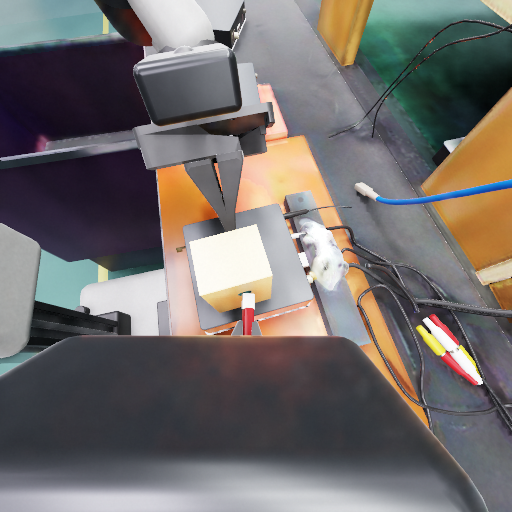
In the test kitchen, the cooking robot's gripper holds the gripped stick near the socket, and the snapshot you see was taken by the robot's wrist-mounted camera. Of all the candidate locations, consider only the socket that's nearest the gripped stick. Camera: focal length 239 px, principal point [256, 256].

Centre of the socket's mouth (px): [244, 293]
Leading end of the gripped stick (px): [248, 293]
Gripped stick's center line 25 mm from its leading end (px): [247, 332]
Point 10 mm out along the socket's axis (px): [248, 306]
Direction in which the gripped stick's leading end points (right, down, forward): [0.00, -0.92, 0.39]
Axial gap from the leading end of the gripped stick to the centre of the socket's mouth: 3.2 mm
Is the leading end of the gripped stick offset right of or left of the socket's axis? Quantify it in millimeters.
Right, 2.1 mm
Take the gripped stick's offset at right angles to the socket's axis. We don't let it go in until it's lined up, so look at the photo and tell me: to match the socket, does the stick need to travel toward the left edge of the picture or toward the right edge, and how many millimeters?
Toward the left edge, 2.1 mm
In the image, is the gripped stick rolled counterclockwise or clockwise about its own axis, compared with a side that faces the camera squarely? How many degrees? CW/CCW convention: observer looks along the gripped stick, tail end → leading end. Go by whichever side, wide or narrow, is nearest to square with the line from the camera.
Hard to tell from this view: probably between 50.0° clockwise and 10.0° clockwise. A closer look or another angle would help.
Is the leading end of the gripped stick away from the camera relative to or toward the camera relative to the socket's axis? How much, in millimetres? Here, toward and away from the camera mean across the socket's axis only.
Hard to tell from this view: somewhere between 17.0 mm toward and 5.0 mm toward. A closer look or another angle would help.
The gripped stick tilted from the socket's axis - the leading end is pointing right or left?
Right
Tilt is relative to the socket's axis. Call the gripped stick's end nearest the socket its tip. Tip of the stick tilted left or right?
Right
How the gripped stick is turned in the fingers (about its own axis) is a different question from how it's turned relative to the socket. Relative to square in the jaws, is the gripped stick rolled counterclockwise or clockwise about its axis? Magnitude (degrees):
Hard to tell from this view: probably between 35.0° clockwise and 4.0° counterclockwise. I'd look again from closer, or from another side.
